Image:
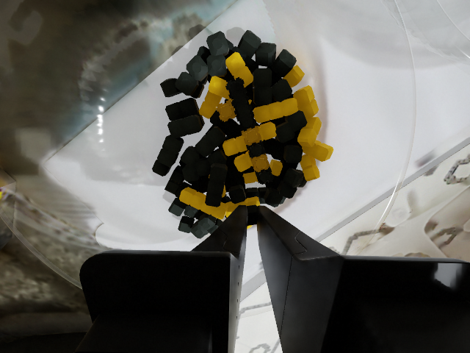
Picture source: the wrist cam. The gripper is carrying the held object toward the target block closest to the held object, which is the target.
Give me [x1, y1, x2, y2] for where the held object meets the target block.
[200, 160, 300, 260]
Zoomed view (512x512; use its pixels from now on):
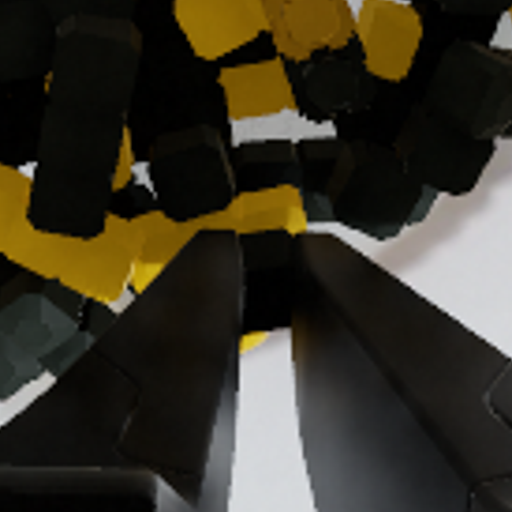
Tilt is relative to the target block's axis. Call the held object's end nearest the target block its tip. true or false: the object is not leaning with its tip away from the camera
true
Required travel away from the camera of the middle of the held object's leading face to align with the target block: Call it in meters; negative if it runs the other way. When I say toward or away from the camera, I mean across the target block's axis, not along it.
0.000
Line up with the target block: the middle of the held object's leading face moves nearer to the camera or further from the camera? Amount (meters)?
0.000 m
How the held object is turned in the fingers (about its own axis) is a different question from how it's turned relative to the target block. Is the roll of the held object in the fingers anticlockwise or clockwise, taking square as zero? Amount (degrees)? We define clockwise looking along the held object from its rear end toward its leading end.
anticlockwise, 12.5°
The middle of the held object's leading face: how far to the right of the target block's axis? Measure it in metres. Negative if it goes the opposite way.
+0.005
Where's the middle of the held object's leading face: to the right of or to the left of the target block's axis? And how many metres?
right, 0.005 m
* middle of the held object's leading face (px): (261, 261)
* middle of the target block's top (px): (218, 255)
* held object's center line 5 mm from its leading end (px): (264, 291)
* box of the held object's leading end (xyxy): [217, 225, 304, 296]
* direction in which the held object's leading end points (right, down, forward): [0.01, -0.48, 0.88]
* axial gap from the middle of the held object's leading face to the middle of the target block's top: 0.003 m
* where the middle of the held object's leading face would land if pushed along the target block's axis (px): (259, 247)
